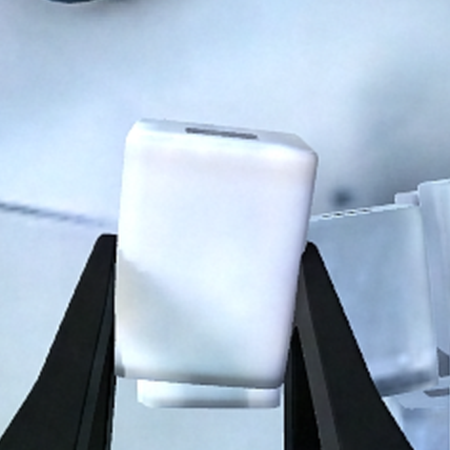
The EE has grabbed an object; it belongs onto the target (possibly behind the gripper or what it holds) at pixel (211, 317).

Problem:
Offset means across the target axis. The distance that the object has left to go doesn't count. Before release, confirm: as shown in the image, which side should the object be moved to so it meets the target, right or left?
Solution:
Right

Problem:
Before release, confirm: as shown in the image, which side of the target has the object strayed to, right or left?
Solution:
Left

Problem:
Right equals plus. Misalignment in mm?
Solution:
-1.1 mm

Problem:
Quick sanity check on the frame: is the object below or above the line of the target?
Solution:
Above

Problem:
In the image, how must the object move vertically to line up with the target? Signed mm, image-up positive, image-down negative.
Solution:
-20.7 mm

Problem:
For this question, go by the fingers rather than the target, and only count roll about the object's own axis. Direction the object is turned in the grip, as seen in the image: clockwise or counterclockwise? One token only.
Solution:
clockwise

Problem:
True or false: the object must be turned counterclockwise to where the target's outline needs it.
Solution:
True

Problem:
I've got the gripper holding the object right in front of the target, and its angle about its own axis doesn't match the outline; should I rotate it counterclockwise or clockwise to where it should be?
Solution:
Rotate it 6.5° counterclockwise.

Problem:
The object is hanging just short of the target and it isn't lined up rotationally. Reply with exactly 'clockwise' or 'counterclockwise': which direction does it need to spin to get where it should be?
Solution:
counterclockwise

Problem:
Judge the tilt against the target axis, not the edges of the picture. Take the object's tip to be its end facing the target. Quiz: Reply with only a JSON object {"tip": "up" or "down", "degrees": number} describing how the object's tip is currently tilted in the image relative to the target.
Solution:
{"tip": "up", "degrees": 15.5}

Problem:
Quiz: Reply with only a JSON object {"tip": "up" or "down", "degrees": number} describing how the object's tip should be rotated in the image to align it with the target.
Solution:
{"tip": "down", "degrees": 15.5}
